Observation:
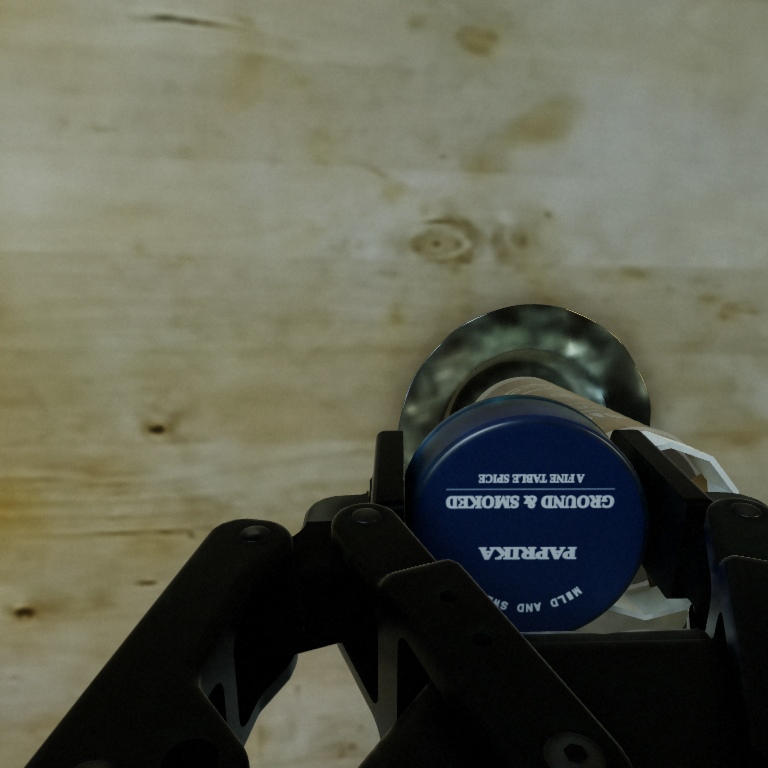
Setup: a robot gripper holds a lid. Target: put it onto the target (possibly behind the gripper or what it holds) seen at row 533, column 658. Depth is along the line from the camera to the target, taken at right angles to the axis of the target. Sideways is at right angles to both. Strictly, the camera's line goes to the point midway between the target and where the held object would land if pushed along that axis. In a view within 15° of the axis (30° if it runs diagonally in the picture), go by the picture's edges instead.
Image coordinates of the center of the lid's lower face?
[513, 504]
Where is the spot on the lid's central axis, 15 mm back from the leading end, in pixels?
[527, 532]
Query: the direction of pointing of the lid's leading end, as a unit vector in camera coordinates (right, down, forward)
[-0.01, -0.22, 0.97]
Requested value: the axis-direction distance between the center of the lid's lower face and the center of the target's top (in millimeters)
4.8 mm
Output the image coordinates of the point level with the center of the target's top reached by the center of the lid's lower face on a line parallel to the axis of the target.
[506, 497]
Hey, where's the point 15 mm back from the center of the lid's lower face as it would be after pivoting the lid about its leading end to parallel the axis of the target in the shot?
[537, 528]
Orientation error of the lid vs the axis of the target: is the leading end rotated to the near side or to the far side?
Far side
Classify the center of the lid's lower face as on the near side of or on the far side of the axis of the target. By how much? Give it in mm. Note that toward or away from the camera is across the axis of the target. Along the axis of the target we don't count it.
Near side, 37.5 mm
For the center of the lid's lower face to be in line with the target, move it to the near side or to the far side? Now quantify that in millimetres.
Far side, 37.5 mm
